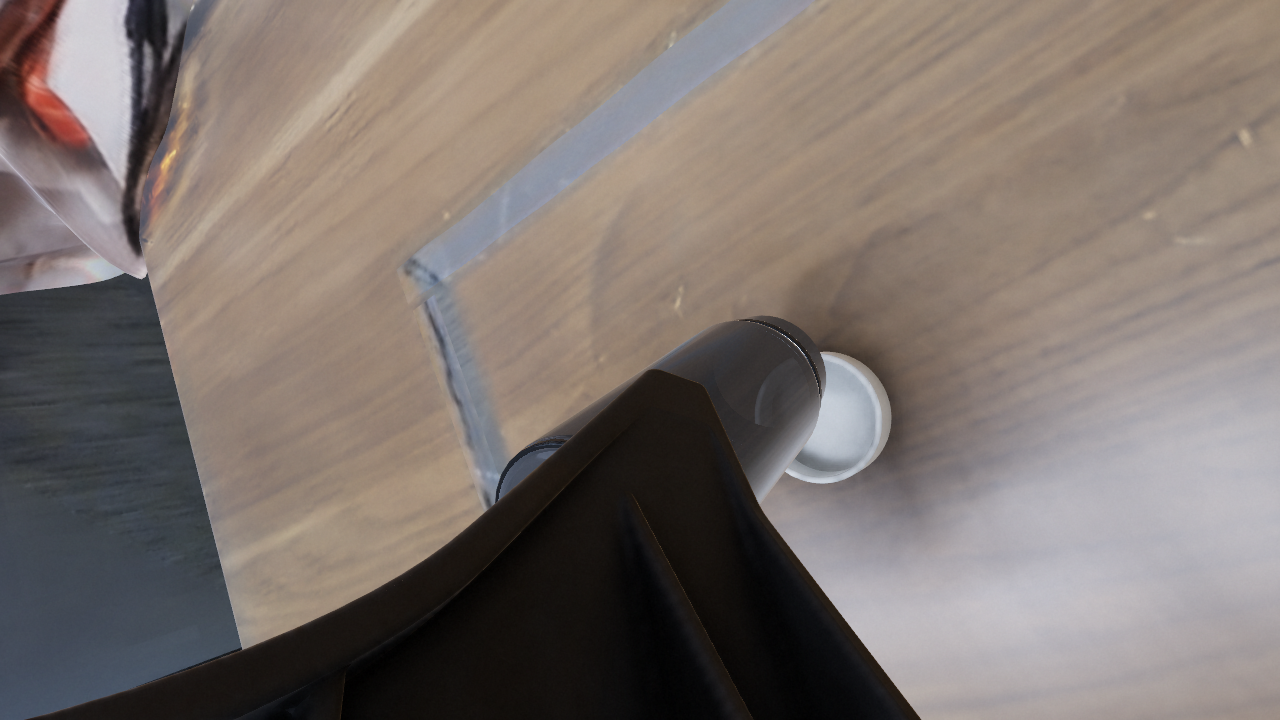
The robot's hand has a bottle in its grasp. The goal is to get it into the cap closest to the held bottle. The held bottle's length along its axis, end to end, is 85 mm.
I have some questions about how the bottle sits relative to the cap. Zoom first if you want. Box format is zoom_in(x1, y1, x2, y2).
zoom_in(590, 150, 1000, 560)
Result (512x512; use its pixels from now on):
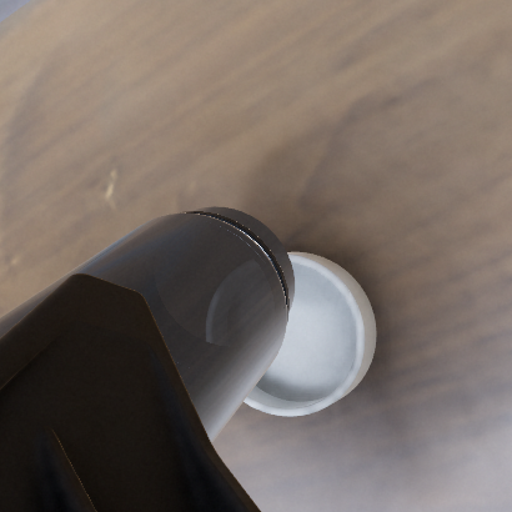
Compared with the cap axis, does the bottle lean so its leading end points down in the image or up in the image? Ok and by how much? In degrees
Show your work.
Leading end at x=221, y=278
20 mm back along its center line: x=184, y=313
If it were straight, that would be at x=179, y=284
The difference has a component of 29.2 px down in the image
At about 5.39 px/mm, that's 29.2 / 5.39 = 5.4 mm
Its rear end leans asin(5.4 / 20) = 16° that way, so its leading end points up in the image
Answer: Up, 16°
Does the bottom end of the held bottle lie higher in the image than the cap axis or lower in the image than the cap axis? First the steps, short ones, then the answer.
Leading end at x=221, y=278, cap at x=280, y=335
Gap along the axis ≈ 17.1 mm
Pushed straight in, it lands at x=252, y=273
Its miss has a component of 65.9 px up in the image
Scale that way ≈ 4.59 px/mm
Offset = 65.9 / 4.59 = 14.4 mm
Answer: Higher
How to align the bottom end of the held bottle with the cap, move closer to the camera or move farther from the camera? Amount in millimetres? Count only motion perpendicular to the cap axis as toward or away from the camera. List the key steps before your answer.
Leading end at x=221, y=278, cap at x=280, y=335
Gap along the axis ≈ 17.1 mm
Pushed straight in, it lands at x=252, y=273
Its miss has a component of 12.9 px farther from the camera
Scale that way ≈ 4.38 px/mm
Offset = 12.9 / 4.38 = 2.9 mm
Answer: Closer, 2.9 mm
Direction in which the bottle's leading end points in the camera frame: [0.49, -0.31, 0.81]
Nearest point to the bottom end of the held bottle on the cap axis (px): x=251, y=344
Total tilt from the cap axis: 16°
